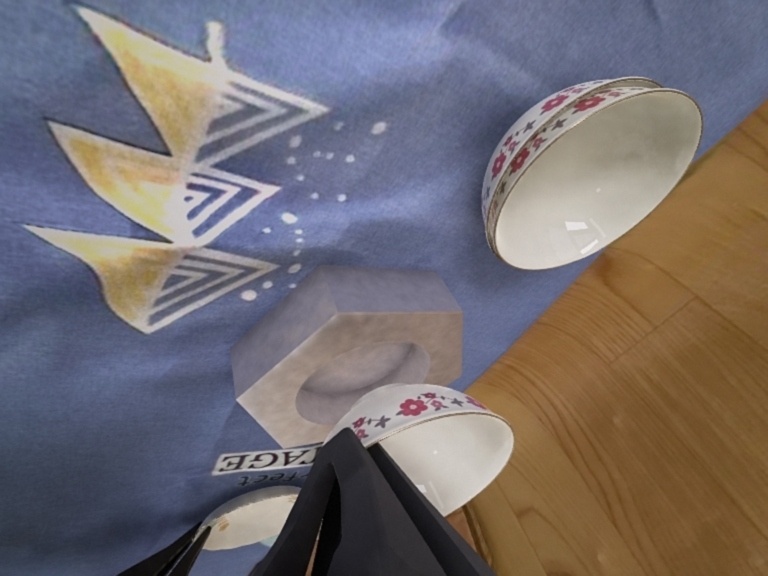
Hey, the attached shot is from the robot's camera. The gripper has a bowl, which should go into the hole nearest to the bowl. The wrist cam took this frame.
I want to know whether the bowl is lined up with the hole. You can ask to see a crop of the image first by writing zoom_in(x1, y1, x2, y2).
zoom_in(110, 136, 550, 576)
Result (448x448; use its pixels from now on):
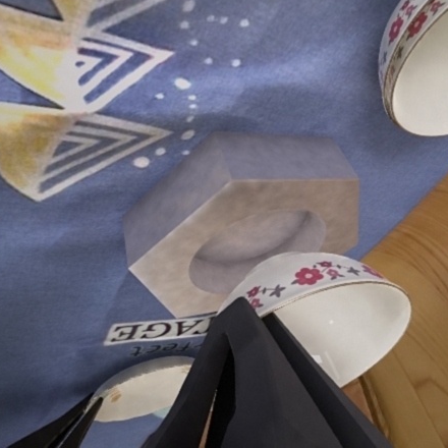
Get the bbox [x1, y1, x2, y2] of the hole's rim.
[188, 208, 326, 294]
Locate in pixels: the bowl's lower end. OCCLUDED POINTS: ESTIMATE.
[280, 279]
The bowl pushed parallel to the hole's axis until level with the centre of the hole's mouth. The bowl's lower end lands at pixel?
[258, 223]
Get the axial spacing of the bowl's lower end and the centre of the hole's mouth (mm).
33.4
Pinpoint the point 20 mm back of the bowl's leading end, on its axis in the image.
[295, 317]
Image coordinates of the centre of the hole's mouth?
[260, 255]
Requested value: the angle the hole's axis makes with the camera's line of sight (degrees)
62
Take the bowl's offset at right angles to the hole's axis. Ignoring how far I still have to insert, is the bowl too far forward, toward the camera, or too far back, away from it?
It's too far forward.
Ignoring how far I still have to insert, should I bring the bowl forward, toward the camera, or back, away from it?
I should bring it back.
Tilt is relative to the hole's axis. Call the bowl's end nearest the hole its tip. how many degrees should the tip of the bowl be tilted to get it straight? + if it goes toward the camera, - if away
+8°
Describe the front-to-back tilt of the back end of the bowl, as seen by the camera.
Leaning toward the camera
